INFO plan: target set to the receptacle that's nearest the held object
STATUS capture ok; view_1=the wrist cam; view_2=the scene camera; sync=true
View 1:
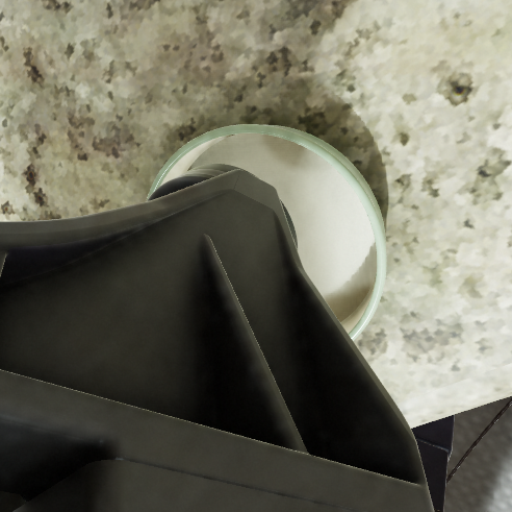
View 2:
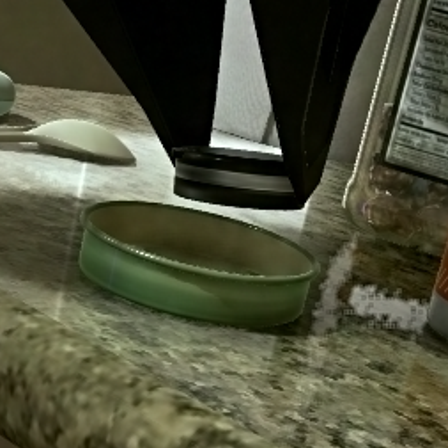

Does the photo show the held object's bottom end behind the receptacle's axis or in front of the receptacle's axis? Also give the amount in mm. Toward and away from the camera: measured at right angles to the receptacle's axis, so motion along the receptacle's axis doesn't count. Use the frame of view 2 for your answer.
4.7 mm behind
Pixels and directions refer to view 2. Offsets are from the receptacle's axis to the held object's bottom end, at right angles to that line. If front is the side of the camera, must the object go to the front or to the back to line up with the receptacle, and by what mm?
To the front, 4.7 mm.
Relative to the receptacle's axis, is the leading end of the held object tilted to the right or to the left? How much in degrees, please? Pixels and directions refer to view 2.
7° right
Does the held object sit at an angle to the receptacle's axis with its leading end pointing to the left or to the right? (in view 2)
Right
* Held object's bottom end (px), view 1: (227, 235)
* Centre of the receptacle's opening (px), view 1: (252, 254)
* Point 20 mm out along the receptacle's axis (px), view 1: (226, 279)
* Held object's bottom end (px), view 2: (239, 200)
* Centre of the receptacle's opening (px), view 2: (203, 236)
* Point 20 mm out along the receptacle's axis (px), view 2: (217, 172)
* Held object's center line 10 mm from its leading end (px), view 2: (242, 167)
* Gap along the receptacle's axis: 12.5 mm
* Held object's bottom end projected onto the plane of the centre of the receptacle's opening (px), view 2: (230, 239)
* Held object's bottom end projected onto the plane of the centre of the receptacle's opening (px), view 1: (244, 222)
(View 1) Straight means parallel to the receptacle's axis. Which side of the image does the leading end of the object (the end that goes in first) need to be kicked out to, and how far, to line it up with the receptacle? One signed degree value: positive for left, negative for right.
7°
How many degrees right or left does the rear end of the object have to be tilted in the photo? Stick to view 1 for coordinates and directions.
7° right.
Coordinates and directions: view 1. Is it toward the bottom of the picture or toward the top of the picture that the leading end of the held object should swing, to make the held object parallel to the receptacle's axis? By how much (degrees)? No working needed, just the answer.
6° down
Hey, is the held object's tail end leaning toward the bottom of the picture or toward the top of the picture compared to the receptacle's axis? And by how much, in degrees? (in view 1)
6° down
